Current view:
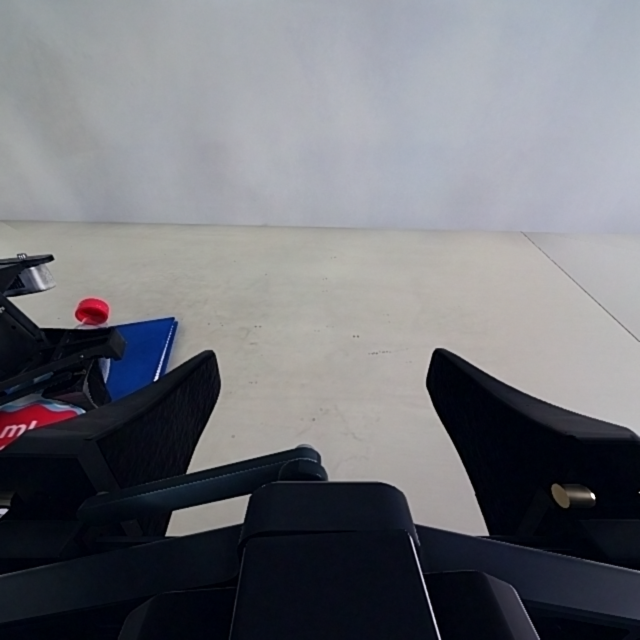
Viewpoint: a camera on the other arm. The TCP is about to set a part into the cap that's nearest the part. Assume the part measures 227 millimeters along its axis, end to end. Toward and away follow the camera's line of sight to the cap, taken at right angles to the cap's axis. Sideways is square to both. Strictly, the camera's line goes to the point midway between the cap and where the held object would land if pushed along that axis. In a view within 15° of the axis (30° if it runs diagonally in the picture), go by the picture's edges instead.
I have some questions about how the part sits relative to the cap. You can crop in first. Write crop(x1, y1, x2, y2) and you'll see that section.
crop(50, 280, 150, 380)
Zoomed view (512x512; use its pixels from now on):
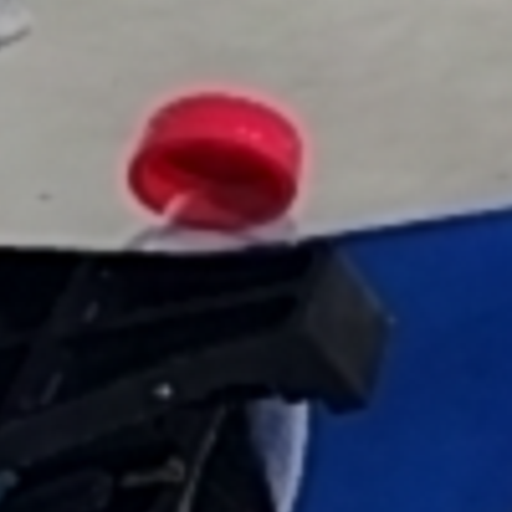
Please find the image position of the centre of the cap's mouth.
[214, 185]
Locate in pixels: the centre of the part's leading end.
[232, 228]
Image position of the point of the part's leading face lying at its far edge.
[222, 265]
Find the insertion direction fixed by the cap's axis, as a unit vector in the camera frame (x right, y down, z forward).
[-0.35, -0.69, 0.63]
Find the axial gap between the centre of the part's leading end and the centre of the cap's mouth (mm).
13
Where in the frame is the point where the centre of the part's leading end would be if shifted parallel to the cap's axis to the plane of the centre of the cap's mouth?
[242, 190]
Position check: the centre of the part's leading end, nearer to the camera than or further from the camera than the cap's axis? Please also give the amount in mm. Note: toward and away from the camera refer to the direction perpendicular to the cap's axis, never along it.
0 mm
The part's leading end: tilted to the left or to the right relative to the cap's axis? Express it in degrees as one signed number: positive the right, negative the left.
7.2
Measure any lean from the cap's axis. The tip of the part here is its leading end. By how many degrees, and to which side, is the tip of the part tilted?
7.2° to the right
